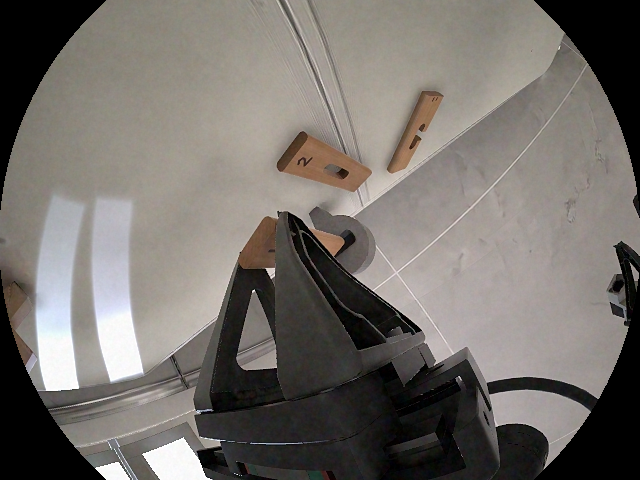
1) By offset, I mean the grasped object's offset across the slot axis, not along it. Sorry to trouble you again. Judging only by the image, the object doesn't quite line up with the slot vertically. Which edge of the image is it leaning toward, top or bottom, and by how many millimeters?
Bottom, 5.4 mm
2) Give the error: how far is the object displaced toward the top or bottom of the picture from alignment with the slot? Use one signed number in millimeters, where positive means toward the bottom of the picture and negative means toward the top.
+5.4 mm
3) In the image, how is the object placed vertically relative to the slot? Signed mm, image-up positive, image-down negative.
-5.4 mm
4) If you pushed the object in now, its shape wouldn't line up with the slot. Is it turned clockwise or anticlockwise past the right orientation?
It's turned anticlockwise past it.
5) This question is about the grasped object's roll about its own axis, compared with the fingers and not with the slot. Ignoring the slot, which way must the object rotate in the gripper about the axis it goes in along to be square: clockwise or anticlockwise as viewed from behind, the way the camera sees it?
clockwise
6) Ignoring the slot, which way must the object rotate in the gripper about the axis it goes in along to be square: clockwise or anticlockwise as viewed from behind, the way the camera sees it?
clockwise
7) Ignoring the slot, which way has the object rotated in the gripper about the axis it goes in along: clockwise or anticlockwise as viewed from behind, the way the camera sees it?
anticlockwise
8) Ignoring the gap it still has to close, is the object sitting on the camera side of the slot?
No
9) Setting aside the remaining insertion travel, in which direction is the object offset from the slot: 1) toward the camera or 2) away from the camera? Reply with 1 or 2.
2
